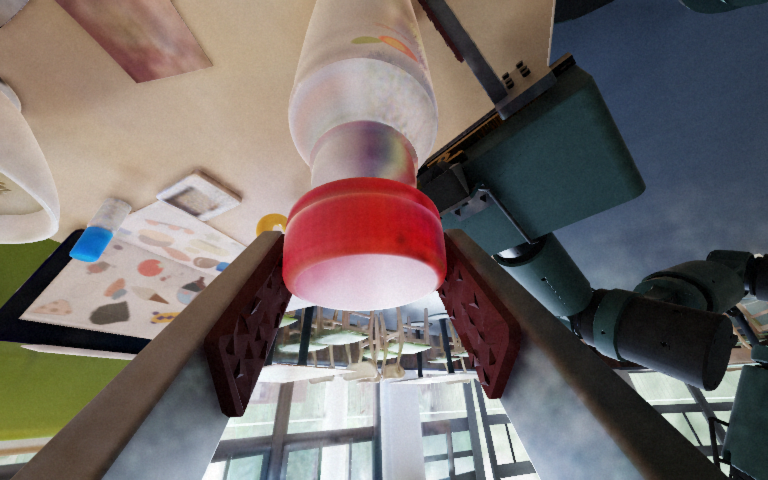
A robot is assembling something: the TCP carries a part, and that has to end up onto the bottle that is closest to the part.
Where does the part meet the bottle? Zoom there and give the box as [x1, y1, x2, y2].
[190, 0, 530, 340]
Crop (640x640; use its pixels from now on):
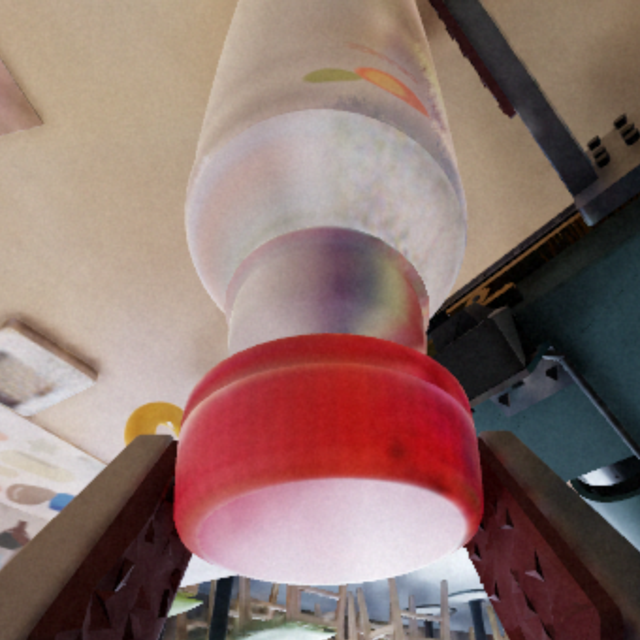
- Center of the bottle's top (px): (328, 370)
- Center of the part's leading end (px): (330, 433)
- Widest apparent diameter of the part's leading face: 285 px
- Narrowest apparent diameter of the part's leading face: 166 px
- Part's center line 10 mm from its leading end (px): (331, 493)
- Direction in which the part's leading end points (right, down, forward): [-0.06, -0.84, 0.53]
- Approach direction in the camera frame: [-0.04, -0.84, 0.54]
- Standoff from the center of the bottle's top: 20 mm
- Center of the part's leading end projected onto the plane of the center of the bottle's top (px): (330, 339)
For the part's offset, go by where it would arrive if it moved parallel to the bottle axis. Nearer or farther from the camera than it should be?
nearer
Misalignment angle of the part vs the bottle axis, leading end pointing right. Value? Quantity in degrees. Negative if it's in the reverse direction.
-1
